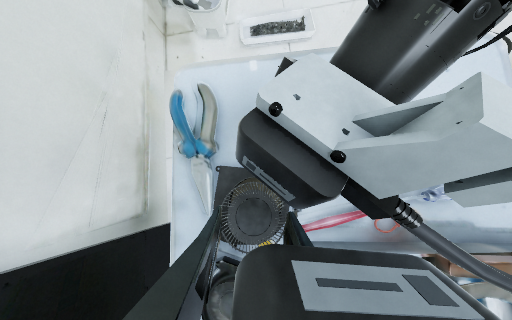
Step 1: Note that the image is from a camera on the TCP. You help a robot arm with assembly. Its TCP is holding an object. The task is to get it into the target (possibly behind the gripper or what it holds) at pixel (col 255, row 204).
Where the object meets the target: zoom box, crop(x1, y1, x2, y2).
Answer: crop(210, 130, 340, 260)
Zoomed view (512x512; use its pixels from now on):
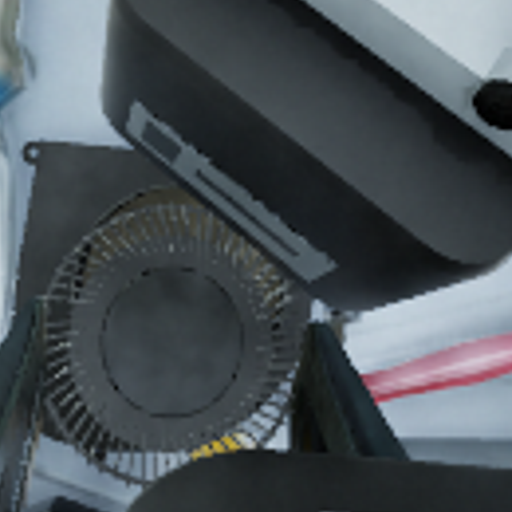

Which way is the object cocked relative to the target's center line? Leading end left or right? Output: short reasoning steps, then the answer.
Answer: Leading end at (171, 338)
10 mm back along its center line: (174, 341)
If it were straight, that would be at (166, 350)
The difference has a component of 7.7 px right
At about 4.82 px/mm, that's 7.7 / 4.82 = 1.6 mm
Its tail end leans asin(1.6 / 10) = 9° that way, so its leading end points left
=> Left
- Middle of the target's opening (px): (177, 292)

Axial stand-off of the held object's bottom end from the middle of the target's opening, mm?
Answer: Hard to tell from nearly end-on: probably 29 to 48 mm. A look from the side would settle it.
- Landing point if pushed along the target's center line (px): (186, 304)
